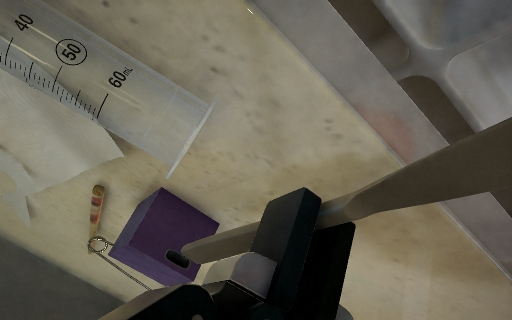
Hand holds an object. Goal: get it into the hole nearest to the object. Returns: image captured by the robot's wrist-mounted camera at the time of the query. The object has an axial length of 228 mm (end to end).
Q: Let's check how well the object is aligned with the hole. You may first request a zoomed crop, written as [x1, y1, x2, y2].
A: [110, 200, 230, 320]
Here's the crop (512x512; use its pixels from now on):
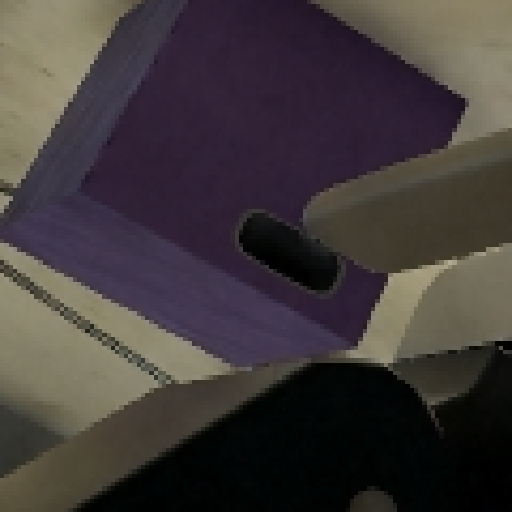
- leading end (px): [344, 237]
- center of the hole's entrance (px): [290, 253]
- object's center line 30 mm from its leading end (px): [454, 203]
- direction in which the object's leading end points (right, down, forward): [-0.54, 0.32, 0.78]
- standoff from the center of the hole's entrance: 30.7 mm
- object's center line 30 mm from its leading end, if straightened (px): [455, 204]
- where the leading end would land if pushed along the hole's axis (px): [253, 263]
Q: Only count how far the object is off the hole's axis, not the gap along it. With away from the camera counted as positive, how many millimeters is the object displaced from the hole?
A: -5.5 mm
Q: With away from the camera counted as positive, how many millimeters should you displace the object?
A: 5.5 mm
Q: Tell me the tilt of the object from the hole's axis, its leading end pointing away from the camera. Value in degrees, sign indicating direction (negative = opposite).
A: 0
